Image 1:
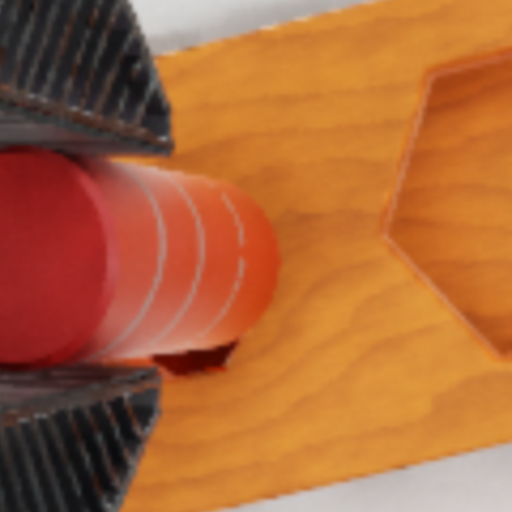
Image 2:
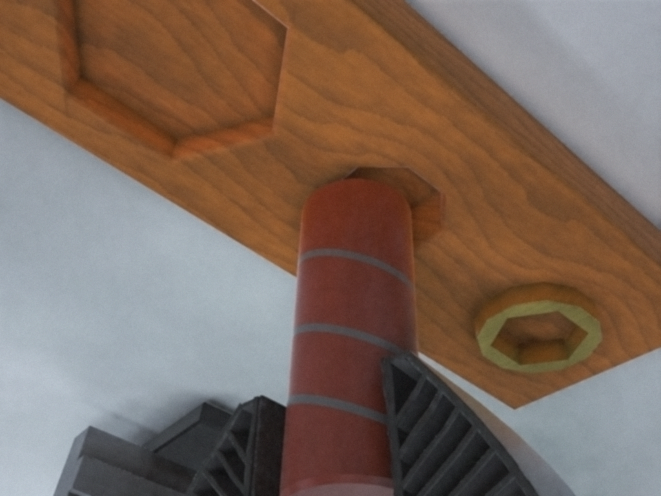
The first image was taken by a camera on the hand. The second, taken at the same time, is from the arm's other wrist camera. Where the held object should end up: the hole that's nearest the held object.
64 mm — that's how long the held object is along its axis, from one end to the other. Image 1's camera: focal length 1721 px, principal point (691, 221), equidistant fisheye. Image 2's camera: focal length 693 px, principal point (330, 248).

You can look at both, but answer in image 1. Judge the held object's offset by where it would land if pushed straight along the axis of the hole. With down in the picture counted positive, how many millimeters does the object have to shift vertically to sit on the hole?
3.5 mm
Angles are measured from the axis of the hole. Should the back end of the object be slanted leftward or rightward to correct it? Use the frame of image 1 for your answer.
It should be slanted rightward.
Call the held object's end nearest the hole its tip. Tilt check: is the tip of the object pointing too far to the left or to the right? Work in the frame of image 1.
right
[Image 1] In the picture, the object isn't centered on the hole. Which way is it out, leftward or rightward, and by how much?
Rightward, 5.7 mm
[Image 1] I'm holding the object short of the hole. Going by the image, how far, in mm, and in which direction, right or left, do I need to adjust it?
5.7 mm, left
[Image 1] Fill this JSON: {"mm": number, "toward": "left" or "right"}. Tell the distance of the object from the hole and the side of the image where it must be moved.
{"mm": 5.7, "toward": "left"}
